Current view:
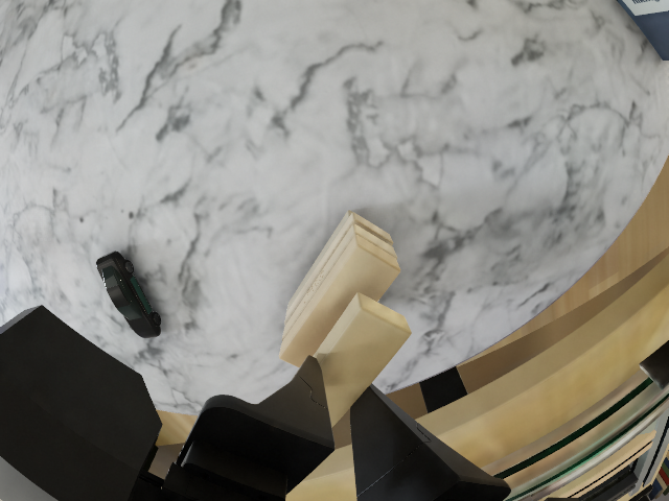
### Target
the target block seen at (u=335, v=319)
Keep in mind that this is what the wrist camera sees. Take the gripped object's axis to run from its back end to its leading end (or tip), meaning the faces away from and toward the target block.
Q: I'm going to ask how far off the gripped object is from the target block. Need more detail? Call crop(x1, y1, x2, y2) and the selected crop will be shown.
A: crop(230, 150, 520, 440)
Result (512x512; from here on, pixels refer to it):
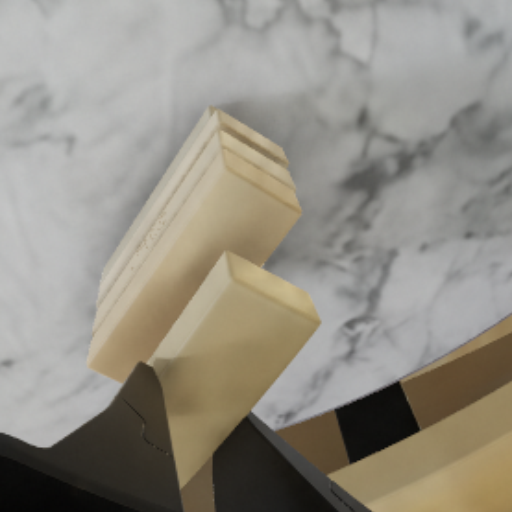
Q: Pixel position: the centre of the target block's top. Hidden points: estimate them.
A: [186, 298]
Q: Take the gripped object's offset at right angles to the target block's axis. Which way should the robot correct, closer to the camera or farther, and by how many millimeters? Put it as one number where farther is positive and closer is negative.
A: -16.8 mm
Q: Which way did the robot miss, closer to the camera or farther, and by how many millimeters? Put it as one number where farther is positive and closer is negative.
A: +16.8 mm
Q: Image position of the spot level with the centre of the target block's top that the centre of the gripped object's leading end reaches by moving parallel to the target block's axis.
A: [186, 347]
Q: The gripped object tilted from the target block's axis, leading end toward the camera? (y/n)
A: no
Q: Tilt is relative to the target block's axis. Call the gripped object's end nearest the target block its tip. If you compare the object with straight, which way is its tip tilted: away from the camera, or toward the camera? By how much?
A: Away from the camera, 4 degrees
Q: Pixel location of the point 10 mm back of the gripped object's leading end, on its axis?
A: [187, 407]
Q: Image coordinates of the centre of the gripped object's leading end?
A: [186, 383]
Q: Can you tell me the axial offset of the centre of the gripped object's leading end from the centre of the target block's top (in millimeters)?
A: 14.9 mm
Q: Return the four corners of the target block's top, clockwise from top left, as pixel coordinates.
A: [225, 164], [306, 212], [155, 400], [83, 367]
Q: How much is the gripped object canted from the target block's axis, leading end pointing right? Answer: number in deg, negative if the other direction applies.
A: -2
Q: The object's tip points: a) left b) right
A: a
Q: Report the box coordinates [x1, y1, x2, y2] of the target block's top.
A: [83, 164, 306, 400]
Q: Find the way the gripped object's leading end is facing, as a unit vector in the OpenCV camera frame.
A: [-0.03, -0.30, 0.95]
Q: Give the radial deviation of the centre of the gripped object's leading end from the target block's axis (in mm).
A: 16.8 mm
